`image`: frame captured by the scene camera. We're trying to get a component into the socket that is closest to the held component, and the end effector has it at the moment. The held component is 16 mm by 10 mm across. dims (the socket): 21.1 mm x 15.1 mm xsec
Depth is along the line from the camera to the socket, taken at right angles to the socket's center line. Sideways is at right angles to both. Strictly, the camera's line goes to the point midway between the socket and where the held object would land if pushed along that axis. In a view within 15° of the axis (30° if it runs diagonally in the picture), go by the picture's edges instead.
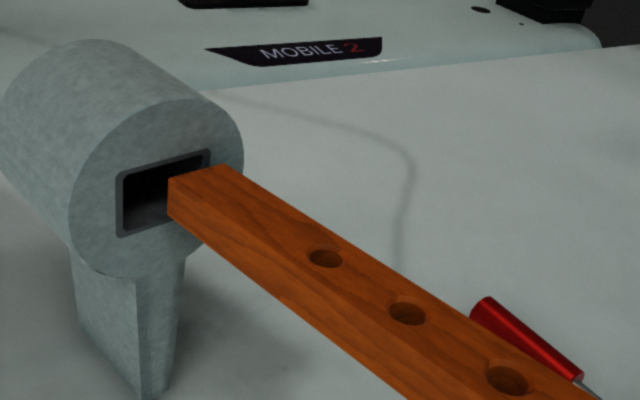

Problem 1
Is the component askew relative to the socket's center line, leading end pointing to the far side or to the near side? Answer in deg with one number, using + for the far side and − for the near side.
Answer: 2.3

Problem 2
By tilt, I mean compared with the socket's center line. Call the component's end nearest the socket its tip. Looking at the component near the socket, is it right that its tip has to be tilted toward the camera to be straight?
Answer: Yes

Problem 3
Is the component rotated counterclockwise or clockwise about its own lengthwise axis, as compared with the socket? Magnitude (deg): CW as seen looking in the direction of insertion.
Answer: Clockwise, 1.7 deg

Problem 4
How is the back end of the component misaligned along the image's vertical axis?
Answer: Tilted up

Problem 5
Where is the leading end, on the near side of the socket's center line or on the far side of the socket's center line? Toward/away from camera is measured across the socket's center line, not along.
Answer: Far side

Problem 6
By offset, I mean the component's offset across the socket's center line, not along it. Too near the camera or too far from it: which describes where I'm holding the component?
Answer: Too far from it.

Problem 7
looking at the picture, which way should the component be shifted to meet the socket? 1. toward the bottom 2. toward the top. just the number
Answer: 1

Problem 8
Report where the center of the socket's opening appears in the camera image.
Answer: (164, 192)

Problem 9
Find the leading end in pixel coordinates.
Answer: (195, 188)

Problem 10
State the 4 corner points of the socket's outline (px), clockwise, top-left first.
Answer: (122, 176), (204, 153), (200, 206), (123, 233)

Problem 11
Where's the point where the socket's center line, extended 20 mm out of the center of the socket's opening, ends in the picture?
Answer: (216, 236)

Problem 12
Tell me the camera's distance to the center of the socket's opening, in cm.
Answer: 15.4 cm

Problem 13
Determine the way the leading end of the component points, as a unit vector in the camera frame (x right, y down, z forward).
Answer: [-0.70, -0.42, 0.58]

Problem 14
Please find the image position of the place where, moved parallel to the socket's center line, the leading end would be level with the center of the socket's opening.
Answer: (186, 180)

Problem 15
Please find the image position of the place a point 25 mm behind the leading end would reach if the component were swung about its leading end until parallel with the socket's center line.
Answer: (264, 243)
